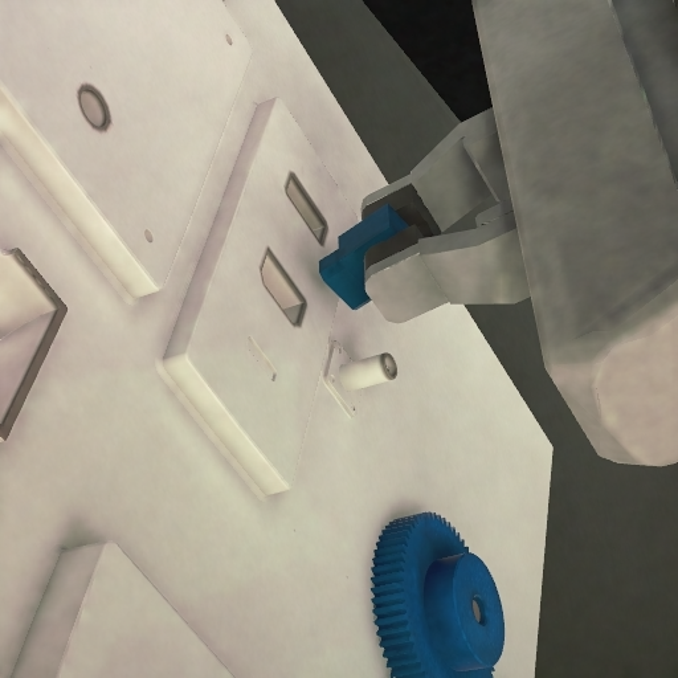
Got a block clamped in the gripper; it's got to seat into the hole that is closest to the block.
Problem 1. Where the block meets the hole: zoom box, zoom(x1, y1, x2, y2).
zoom(260, 220, 420, 380)
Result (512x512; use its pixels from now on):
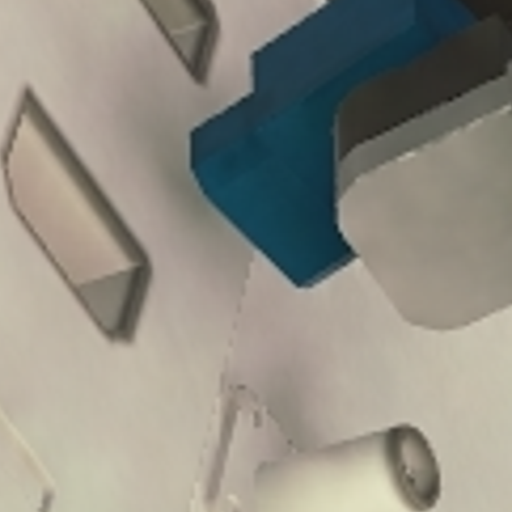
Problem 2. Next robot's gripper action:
Swing the block's rear end 14° down in the image and 4° towards the camera, pivoting on its leading end. Shift the block 4.2 mm up in the image and 11.0 mm towards the camera. Then guide it straight in.
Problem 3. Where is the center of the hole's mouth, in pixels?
x=75, y=224
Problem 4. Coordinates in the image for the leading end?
x=250, y=217
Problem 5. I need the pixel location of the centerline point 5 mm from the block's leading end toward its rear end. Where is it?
x=294, y=187
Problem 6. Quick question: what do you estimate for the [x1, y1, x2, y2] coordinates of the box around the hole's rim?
[11, 105, 142, 327]
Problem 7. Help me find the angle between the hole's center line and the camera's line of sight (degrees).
63
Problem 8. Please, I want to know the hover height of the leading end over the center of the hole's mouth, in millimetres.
10.9
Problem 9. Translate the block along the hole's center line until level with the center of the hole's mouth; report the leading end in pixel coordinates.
x=144, y=252
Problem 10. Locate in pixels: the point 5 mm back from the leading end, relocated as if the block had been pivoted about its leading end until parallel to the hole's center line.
x=299, y=201
